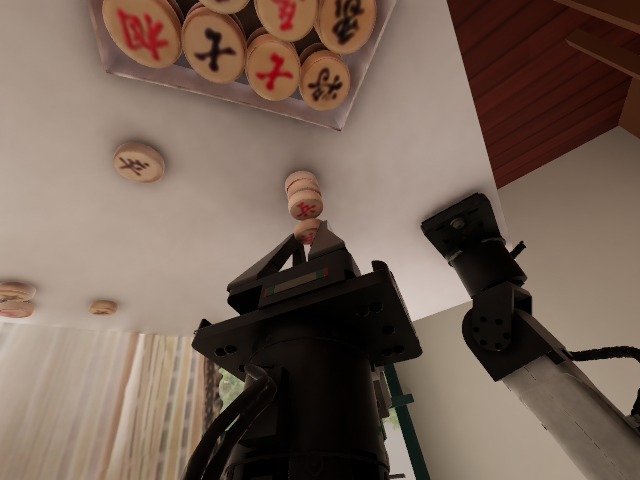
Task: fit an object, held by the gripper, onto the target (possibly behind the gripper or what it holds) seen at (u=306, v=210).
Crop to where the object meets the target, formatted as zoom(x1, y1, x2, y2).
zoom(270, 170, 370, 270)
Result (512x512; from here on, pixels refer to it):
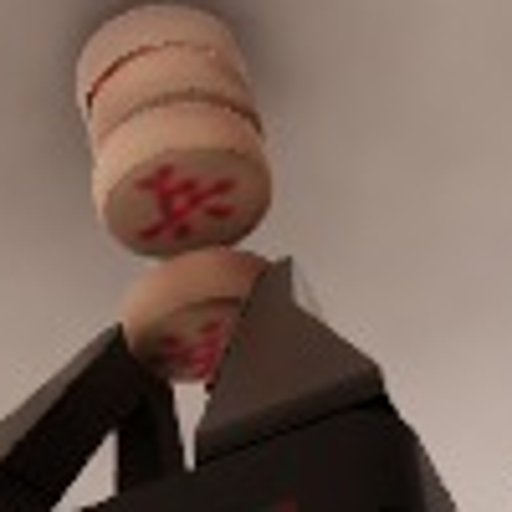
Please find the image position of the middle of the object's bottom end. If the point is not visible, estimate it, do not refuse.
(203, 291)
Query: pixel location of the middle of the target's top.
(188, 209)
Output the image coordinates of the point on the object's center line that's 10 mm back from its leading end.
(214, 344)
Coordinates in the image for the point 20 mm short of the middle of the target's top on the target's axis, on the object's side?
(210, 315)
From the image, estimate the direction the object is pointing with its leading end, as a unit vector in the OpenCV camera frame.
[-0.19, -0.85, 0.49]
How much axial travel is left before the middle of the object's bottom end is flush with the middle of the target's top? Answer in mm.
2 mm
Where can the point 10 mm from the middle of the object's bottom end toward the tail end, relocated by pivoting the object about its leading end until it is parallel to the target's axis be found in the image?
(213, 341)
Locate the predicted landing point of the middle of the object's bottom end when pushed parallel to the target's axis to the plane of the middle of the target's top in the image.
(200, 280)
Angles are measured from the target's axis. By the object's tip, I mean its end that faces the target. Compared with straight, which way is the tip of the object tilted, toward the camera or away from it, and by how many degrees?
Toward the camera, 5°
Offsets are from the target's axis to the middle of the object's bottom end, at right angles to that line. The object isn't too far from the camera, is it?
Yes, it is.
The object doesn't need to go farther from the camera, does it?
No, it doesn't.
